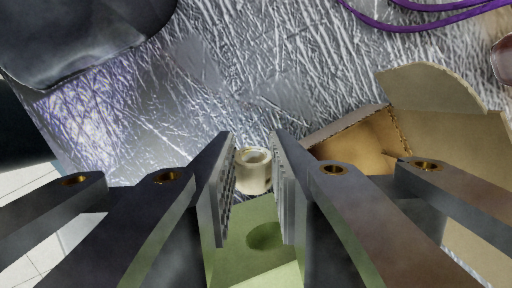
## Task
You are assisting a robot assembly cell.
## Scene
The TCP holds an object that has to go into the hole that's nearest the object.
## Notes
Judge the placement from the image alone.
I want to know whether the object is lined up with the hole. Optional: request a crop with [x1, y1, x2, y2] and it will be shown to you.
[170, 118, 340, 288]
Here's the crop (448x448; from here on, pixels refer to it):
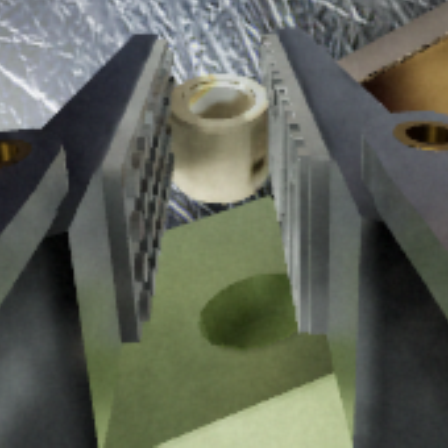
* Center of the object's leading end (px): [220, 171]
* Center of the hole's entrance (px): [257, 307]
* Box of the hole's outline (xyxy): [198, 273, 317, 349]
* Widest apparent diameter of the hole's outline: 122 px
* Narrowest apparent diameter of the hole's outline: 70 px
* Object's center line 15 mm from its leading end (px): [218, 105]
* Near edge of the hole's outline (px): [267, 345]
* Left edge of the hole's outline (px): [198, 325]
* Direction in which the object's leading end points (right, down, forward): [0.02, 0.87, 0.49]
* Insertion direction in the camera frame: [0.25, 0.96, 0.15]
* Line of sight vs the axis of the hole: 58 deg
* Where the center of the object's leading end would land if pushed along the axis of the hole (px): [254, 293]
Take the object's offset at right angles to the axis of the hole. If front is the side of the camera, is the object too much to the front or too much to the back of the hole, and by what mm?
Too much to the back, 5 mm.
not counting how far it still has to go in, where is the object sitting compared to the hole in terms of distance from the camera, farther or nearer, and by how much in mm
farther, 5 mm
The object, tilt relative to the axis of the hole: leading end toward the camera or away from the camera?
Away
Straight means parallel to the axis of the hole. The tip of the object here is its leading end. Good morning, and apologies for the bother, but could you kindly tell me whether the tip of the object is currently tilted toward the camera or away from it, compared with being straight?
Away
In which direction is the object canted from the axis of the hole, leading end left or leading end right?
Left
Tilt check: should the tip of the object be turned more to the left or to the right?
right
